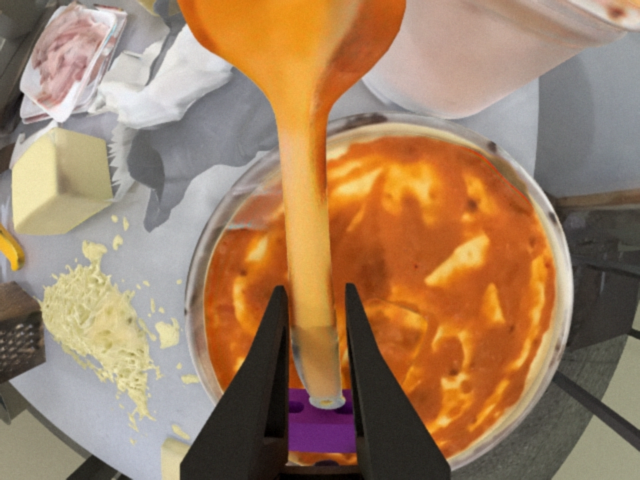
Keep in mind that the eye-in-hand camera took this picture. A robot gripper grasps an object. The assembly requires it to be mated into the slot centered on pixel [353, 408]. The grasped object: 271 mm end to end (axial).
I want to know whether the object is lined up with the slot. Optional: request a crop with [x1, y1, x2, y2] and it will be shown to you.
[260, 320, 400, 460]
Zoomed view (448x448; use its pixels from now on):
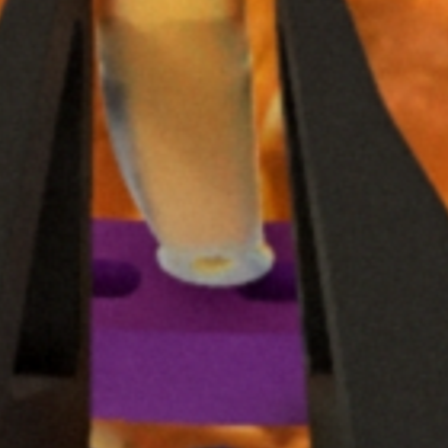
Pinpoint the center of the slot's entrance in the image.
(299, 282)
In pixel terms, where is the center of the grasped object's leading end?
(219, 279)
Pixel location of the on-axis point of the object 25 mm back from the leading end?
(209, 224)
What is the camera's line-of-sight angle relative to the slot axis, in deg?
33
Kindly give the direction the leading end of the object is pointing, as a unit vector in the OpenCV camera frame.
[0.09, 0.84, 0.54]
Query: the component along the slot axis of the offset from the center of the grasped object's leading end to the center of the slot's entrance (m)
0.0028
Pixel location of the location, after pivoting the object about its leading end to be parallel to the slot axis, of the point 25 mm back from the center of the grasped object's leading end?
(210, 207)
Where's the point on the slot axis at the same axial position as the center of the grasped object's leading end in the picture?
(299, 274)
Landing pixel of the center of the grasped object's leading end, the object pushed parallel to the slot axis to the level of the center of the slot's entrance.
(219, 286)
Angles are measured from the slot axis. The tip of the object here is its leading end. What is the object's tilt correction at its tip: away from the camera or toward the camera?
The tip needs 9° toward the camera.
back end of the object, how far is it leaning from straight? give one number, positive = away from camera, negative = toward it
-9°
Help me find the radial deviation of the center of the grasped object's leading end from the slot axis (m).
0.0159
